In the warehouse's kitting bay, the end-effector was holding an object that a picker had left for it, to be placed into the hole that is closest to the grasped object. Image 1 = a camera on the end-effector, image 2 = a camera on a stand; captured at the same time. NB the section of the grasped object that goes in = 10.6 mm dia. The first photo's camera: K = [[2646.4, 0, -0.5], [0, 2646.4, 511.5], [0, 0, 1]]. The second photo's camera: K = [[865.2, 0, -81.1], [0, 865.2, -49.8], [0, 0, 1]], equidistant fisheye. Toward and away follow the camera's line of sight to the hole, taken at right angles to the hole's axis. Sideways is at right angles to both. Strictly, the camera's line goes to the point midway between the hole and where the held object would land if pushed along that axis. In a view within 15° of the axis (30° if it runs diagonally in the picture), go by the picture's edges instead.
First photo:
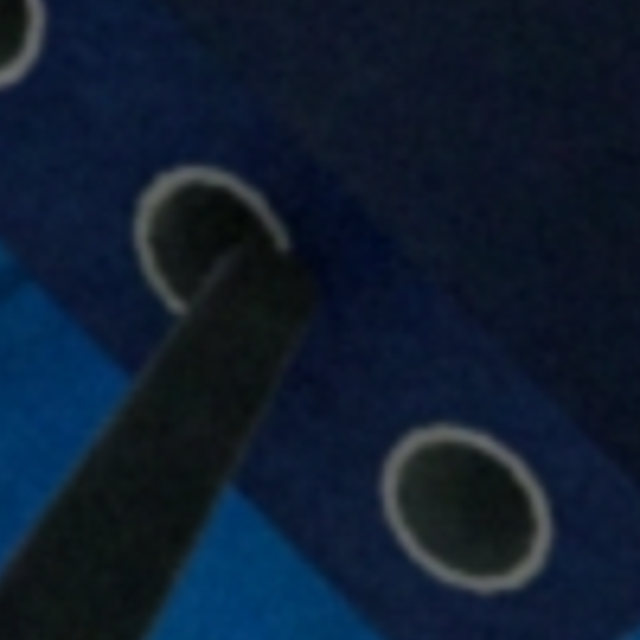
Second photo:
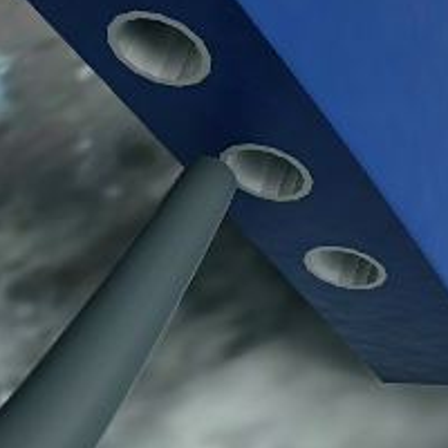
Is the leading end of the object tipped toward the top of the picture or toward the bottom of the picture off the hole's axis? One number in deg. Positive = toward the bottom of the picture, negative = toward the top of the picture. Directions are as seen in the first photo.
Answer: -14

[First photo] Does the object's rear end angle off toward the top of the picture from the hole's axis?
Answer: No

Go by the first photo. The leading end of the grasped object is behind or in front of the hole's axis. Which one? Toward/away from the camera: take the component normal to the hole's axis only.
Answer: In front
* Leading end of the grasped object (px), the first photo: (268, 284)
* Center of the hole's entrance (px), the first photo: (213, 252)
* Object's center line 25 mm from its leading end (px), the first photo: (125, 520)
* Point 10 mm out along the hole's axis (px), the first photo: (138, 309)
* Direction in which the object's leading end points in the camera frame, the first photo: [0.43, -0.66, 0.61]
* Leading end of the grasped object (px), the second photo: (211, 176)
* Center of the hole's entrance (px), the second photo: (265, 173)
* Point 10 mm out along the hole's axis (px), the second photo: (242, 236)
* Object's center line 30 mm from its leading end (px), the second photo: (105, 346)
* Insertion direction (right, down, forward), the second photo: [0.50, -0.68, 0.54]
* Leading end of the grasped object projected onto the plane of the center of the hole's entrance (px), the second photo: (220, 155)
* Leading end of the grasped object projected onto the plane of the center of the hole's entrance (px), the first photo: (294, 264)
